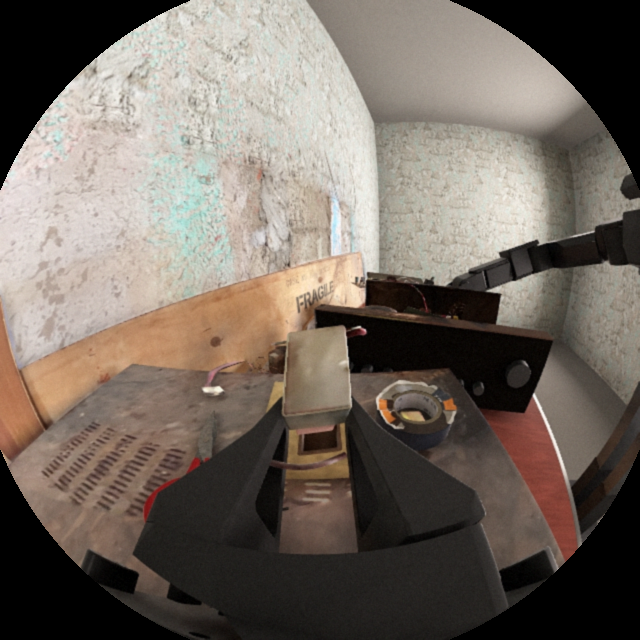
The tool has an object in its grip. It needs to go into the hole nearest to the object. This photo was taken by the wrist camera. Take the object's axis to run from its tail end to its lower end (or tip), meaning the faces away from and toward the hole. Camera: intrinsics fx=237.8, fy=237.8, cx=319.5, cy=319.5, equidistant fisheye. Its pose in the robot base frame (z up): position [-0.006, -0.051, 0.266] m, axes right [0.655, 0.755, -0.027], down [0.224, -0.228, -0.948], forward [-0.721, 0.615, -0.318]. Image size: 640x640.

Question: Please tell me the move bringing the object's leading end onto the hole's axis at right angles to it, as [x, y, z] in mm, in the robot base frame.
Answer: [-1.0, 3.8, 0.0]

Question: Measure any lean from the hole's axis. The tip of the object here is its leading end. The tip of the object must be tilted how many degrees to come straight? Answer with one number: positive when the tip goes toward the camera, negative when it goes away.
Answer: +34°

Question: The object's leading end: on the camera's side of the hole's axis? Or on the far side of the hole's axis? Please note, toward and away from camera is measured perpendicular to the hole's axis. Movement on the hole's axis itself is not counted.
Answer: Camera's side

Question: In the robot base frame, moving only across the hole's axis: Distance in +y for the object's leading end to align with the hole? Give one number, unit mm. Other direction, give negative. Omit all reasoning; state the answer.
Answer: 3.8

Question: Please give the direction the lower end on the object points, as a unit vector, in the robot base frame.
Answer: [-0.43, 0.35, -0.83]

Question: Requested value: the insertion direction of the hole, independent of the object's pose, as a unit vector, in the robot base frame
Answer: [0.00, 0.00, -1.00]

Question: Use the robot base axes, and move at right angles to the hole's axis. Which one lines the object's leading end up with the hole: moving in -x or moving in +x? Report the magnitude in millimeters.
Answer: 1.0 mm -x

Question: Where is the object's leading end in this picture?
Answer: (315, 404)

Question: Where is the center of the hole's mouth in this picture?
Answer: (319, 429)

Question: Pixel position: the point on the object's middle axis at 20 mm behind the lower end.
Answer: (314, 392)

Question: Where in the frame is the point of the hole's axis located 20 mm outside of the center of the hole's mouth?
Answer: (319, 406)

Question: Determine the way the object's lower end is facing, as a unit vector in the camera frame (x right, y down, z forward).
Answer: [0.00, 0.62, 0.79]

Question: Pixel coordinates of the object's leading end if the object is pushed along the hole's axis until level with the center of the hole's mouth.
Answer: (316, 432)
